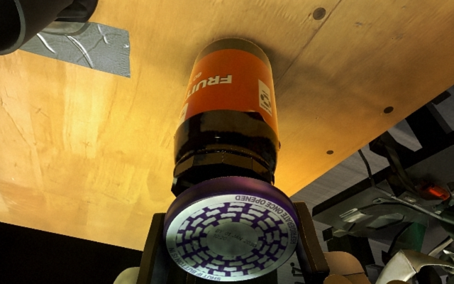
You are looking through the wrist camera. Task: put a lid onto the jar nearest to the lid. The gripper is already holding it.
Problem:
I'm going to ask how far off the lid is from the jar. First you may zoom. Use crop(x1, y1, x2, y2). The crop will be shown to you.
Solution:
crop(120, 24, 380, 284)
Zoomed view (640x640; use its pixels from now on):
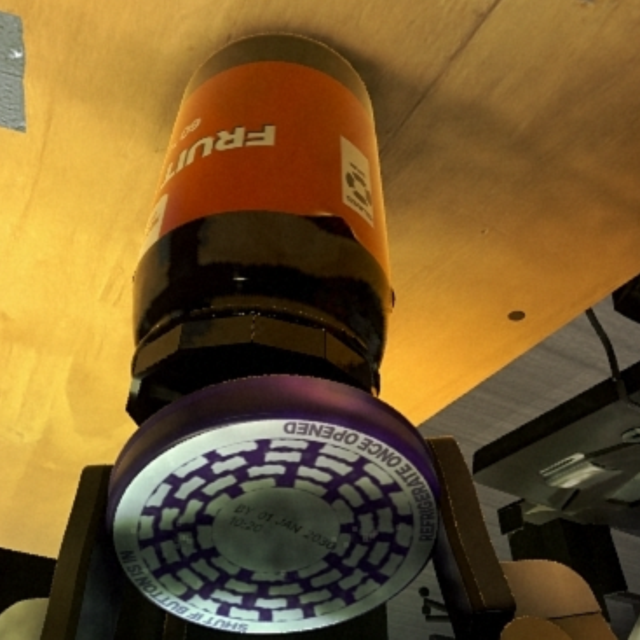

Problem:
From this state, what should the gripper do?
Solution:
Swing the lid's rear end 4.8 deg left and 18.0 deg away from the camera, pivoting on its leading end. Move the lid 6.1 mm left and 6.4 mm away from the camera. Then slide it straight on.
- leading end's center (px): (274, 501)
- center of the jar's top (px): (252, 418)
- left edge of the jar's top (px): (126, 409)
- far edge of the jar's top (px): (250, 474)
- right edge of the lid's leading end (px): (433, 502)
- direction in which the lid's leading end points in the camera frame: [-0.03, -0.51, 0.86]
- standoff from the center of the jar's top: 22.2 mm
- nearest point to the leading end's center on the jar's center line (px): (244, 511)
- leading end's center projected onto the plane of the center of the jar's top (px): (279, 406)
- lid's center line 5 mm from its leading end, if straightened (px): (272, 526)
